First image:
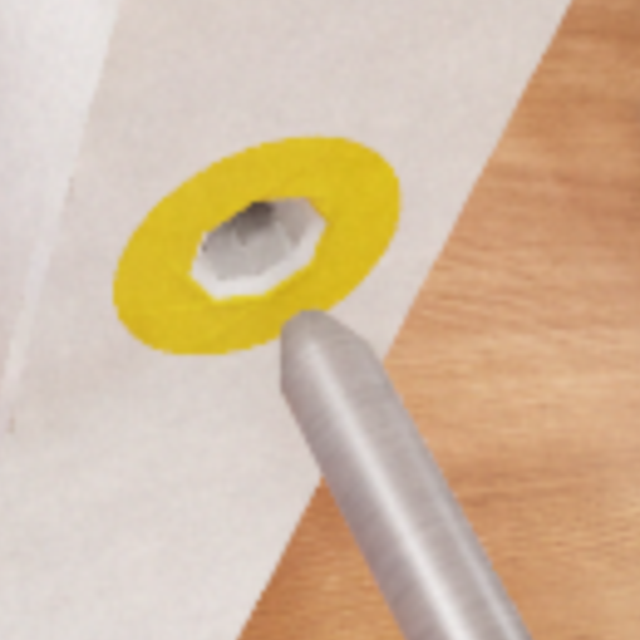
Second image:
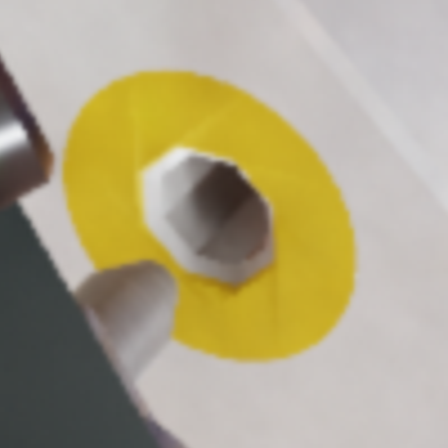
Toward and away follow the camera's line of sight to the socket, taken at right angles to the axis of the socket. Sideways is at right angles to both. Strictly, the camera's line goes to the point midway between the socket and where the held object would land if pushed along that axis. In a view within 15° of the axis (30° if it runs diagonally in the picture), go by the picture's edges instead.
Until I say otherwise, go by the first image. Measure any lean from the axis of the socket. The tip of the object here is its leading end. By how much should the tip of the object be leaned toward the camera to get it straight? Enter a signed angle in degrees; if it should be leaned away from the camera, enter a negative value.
2°
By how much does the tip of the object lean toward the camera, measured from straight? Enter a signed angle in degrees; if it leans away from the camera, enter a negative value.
-2°
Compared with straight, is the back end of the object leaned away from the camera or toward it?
Toward the camera
